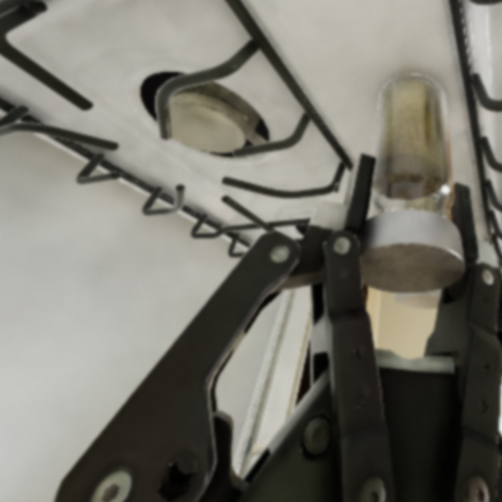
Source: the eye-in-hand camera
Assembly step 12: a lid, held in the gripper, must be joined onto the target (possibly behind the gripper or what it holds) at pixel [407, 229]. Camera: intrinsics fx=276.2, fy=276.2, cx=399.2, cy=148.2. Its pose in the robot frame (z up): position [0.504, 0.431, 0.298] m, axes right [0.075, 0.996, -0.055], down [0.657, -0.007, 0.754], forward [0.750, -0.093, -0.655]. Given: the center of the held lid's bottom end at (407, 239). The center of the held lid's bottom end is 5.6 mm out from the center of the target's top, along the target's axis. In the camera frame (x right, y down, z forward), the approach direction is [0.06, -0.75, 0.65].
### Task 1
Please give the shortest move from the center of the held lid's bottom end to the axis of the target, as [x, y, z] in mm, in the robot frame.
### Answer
[1.8, -0.1, 0.0]
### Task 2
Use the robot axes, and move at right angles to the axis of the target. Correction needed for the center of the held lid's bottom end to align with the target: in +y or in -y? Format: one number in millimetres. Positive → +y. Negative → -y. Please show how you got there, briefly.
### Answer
Move right ≈ 0.0 mm, along [0.07, 1.00, 0.00]
Move away from the camera ≈ 1.8 mm, along [1.00, -0.07, 0.00]
y: 0.0 × 1.0 + 1.8 × -0.07 = -0.1 mm
Answer: -0.1
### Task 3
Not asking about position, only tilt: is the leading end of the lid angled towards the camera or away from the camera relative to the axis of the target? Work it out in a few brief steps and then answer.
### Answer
Leading end at (407, 239)
10 mm back along its center line: (407, 262)
If it were straight, that would be at (406, 263)
The difference has a component of 0.9 px towards the camera
At about 0.86 px/mm, that's 0.9 / 0.86 = 1.0 mm
Its back end leans asin(1.0 / 10) = 6° that way, so its leading end points away from the camera
Answer: away
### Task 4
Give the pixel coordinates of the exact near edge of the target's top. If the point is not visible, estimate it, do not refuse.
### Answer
(408, 207)
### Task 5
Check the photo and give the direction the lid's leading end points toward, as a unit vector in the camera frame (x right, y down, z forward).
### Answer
[0.01, -0.68, 0.73]
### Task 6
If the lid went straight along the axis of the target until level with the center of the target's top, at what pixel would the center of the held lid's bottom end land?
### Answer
(407, 227)
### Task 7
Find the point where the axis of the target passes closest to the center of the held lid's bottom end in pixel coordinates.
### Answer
(406, 241)
